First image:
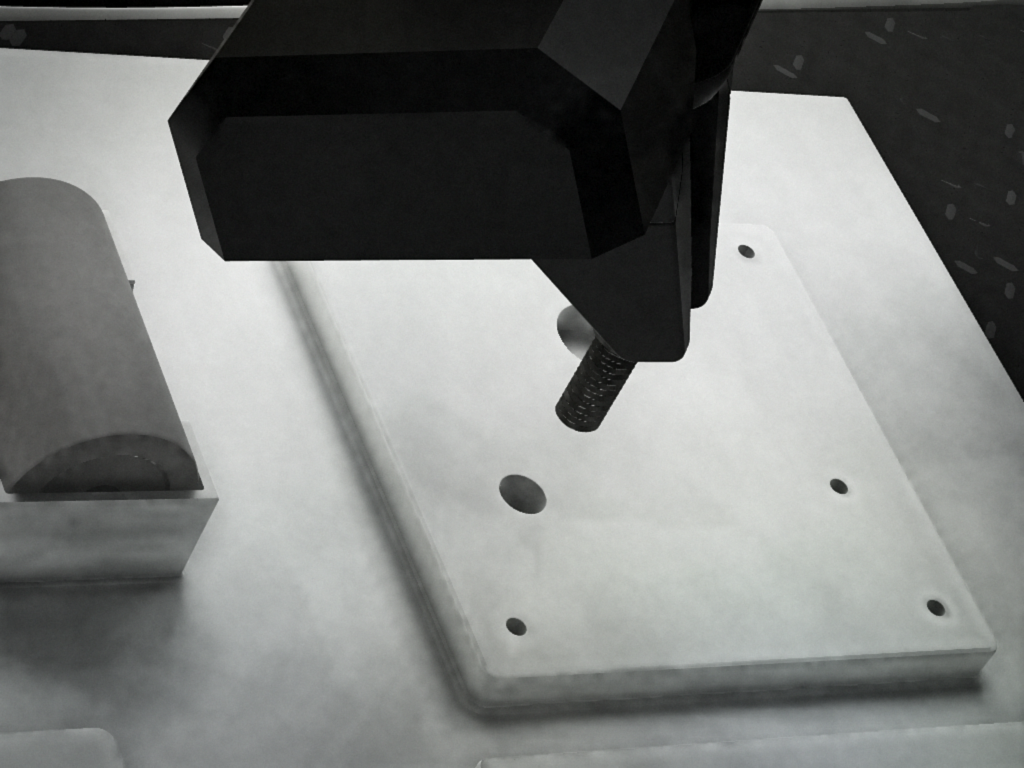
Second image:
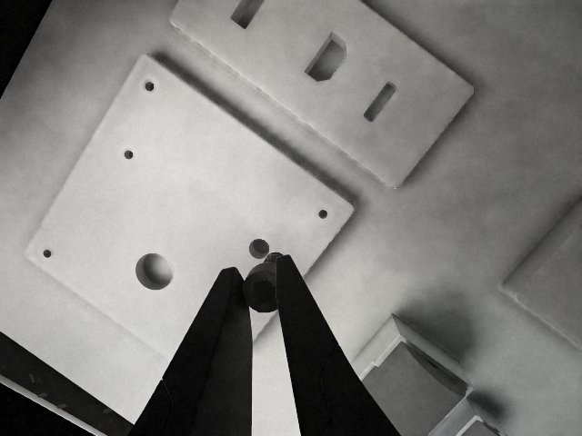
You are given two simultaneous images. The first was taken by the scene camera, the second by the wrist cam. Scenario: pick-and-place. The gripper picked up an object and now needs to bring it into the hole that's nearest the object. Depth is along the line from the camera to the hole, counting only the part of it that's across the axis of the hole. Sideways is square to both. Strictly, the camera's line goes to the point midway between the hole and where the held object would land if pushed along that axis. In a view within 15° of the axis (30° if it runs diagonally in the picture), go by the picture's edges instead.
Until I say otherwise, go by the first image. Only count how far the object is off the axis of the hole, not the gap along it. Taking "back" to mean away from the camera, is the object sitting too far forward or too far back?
too far forward
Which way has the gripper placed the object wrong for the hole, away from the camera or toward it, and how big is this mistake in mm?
Toward the camera, 11.7 mm.
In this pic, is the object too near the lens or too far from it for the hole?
Too near
